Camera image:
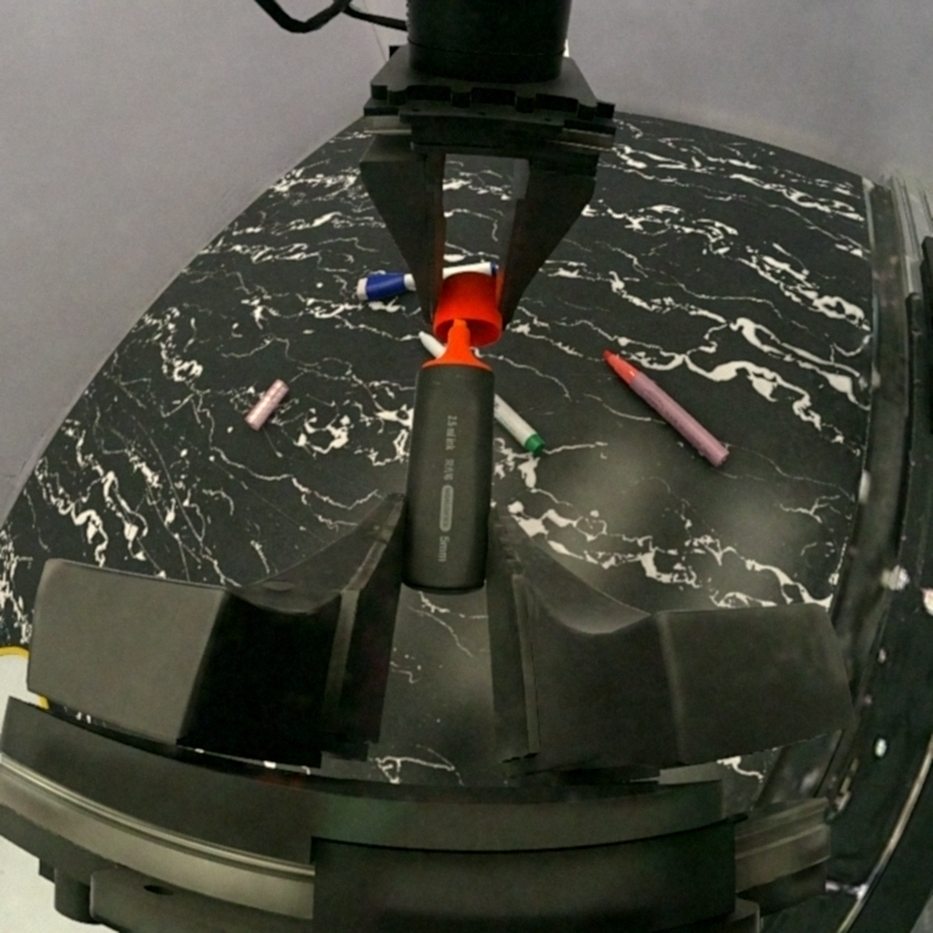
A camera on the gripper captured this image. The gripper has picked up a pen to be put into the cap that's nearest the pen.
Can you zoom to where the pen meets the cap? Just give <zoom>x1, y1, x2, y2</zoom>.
<zoom>400, 260, 540, 400</zoom>
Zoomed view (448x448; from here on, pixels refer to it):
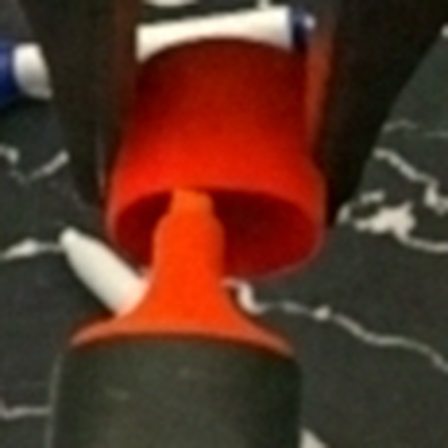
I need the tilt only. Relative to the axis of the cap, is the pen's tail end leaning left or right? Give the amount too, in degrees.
0°
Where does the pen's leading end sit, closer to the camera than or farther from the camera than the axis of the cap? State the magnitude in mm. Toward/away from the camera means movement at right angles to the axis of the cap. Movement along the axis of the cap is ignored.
10.1 mm closer
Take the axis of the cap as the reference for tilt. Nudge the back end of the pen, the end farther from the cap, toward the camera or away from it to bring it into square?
Toward the camera
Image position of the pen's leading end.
(192, 190)
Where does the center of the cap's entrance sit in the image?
(214, 234)
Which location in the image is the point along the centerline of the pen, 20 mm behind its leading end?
(183, 322)
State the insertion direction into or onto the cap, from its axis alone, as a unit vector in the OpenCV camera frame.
[0.05, -0.87, 0.49]
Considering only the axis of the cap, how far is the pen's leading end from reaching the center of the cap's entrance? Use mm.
2.9 mm
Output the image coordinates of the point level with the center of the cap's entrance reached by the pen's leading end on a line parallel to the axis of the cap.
(194, 173)
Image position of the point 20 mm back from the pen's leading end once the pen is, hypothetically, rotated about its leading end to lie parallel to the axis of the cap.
(182, 313)
